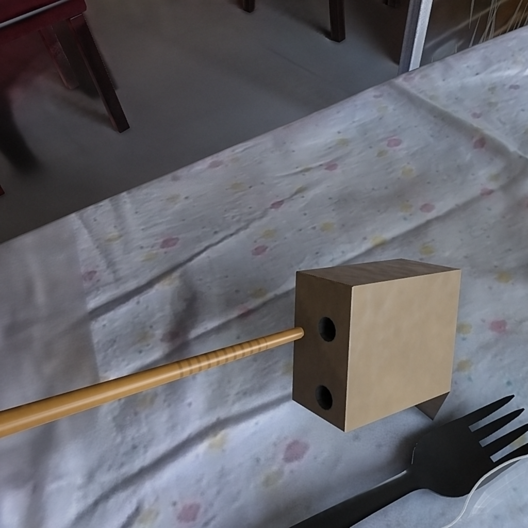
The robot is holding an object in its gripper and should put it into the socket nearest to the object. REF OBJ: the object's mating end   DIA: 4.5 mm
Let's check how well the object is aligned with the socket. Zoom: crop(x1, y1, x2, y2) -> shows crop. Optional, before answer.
crop(210, 210, 400, 400)
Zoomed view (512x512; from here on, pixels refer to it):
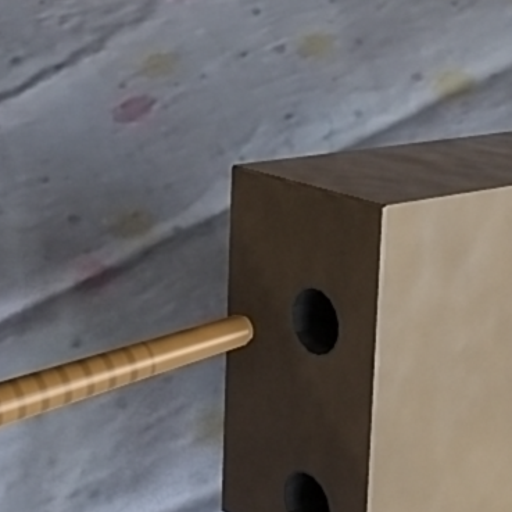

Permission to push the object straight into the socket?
No. Swing the object's back end 4 degrees toward the top of the picture and 6 degrees to the near side, pivoting on its leading end. Shift the object 5 mm to the far side. Then slide it straight in.
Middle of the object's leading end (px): (249, 326)
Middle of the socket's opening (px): (315, 321)
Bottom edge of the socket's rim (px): (322, 355)
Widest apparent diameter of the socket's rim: 68 px
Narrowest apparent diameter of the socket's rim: 44 px
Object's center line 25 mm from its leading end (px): (60, 385)
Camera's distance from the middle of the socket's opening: 16.5 cm
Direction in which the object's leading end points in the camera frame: [0.86, -0.18, 0.48]
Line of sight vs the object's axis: 59 degrees
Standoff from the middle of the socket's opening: 14 mm
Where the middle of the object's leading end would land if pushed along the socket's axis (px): (339, 307)
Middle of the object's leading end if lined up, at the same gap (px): (226, 341)
